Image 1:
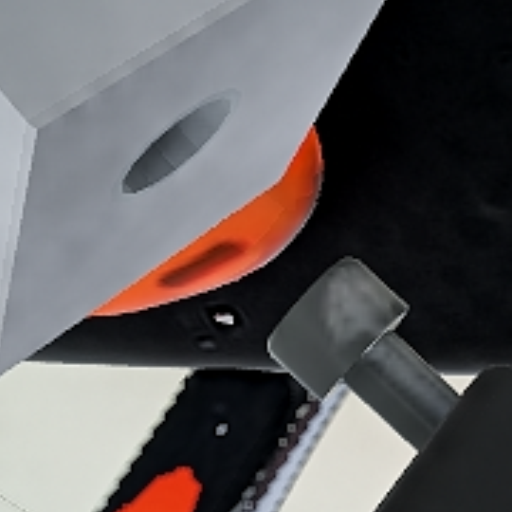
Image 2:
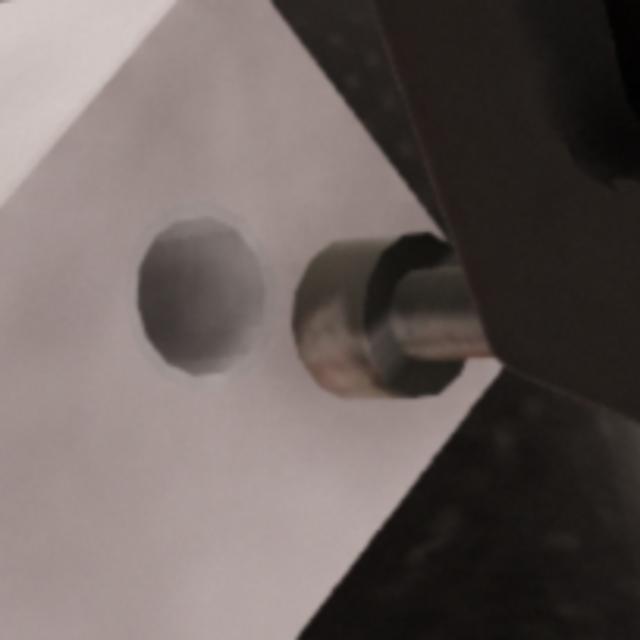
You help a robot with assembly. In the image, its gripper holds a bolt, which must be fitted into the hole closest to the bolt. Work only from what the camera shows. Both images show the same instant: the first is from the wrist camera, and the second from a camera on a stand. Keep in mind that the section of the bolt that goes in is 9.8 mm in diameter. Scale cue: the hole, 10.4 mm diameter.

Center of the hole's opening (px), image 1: (176, 146)
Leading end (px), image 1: (307, 300)
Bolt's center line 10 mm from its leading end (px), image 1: (404, 391)
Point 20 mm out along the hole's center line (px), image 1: (353, 355)
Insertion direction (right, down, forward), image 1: [-0.65, -0.76, 0.00]
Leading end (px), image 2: (342, 319)
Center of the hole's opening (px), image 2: (201, 296)
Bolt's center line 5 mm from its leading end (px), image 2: (407, 315)
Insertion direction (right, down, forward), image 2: [-0.45, -0.02, 0.89]
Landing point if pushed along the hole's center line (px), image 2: (190, 336)
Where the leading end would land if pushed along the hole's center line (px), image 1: (182, 154)

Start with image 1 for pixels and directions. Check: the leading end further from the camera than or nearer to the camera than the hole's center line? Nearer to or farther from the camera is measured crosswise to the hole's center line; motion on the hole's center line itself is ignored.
Further

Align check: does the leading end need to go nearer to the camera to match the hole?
Yes

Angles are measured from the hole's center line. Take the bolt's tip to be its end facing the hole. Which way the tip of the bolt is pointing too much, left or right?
It points too much to the left.

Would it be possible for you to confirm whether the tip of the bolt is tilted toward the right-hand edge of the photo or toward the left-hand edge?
It is tilted toward the left-hand edge.
